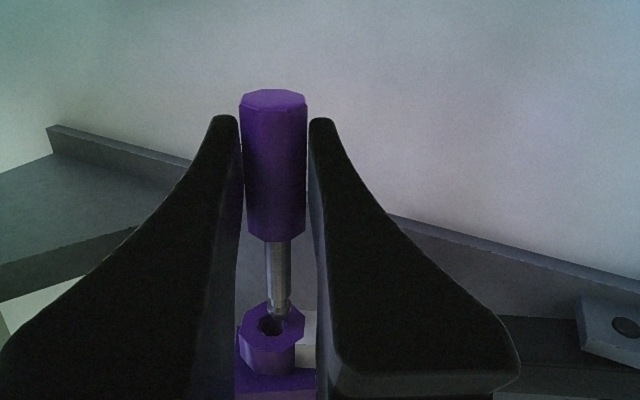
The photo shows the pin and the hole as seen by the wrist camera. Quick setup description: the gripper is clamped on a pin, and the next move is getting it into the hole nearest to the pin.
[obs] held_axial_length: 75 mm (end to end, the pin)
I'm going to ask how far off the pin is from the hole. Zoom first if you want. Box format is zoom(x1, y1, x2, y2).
zoom(210, 230, 340, 360)
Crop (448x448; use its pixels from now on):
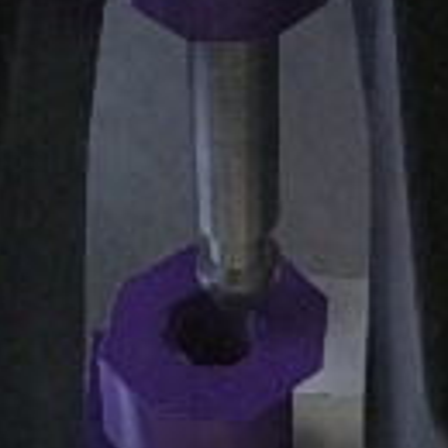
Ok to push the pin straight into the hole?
No. Swing the pin's tail end 2° away from the viewer, pivoting on its leading end. Move the pin 2 mm to the left. Then slide it straight in.
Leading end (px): (239, 299)
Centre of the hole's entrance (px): (218, 327)
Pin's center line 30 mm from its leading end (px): (233, 60)
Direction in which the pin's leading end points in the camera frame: [-0.03, 0.85, 0.53]
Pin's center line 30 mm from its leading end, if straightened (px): (235, 52)
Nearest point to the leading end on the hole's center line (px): (217, 302)
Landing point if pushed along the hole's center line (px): (240, 324)
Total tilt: 2°
